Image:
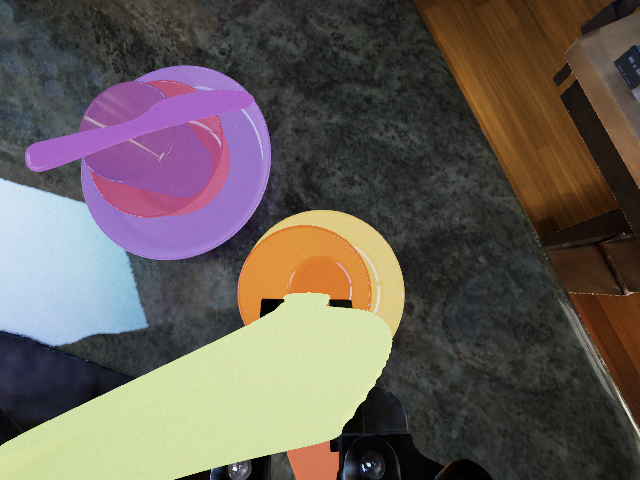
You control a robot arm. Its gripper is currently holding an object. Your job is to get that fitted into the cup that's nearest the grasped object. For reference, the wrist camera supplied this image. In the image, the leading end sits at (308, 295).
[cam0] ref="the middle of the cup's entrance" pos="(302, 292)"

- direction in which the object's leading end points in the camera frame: [-0.01, 0.13, 0.99]
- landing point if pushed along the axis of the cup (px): (310, 295)
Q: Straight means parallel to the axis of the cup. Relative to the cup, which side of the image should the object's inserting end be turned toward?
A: Right
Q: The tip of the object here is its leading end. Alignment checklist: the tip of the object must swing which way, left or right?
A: right
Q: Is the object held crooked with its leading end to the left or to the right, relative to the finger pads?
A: right
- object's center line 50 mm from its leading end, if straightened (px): (289, 300)
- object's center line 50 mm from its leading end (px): (305, 300)
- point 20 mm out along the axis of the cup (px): (296, 293)
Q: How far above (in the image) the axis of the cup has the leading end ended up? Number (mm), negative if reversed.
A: -1.6
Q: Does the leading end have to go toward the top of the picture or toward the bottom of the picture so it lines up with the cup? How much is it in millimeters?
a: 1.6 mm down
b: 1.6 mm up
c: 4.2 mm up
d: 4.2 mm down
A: b
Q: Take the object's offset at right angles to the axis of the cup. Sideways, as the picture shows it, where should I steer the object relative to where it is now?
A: Further left
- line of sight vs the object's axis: 3 degrees
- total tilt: 7 degrees
